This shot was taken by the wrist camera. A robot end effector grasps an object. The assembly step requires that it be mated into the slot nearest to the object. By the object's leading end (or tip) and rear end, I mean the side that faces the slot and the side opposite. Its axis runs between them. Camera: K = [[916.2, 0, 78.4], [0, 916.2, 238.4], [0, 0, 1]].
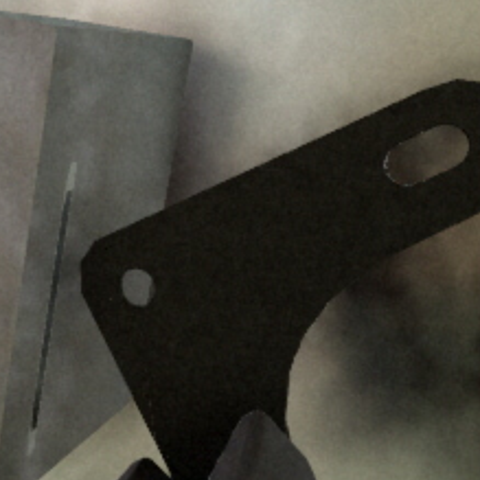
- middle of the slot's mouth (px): (50, 315)
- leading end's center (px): (80, 262)
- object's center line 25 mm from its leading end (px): (210, 319)
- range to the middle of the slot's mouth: 16.6 cm
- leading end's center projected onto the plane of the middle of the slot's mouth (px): (54, 255)
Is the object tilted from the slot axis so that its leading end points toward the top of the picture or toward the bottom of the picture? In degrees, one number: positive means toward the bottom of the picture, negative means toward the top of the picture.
-7
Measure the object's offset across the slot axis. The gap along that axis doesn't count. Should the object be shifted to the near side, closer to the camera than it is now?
No
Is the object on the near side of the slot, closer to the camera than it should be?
Yes
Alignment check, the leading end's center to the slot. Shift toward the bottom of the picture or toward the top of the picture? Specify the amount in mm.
10 mm down
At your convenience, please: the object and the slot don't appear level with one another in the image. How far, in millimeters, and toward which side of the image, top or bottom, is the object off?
Toward the top, 10 mm
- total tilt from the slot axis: 7°
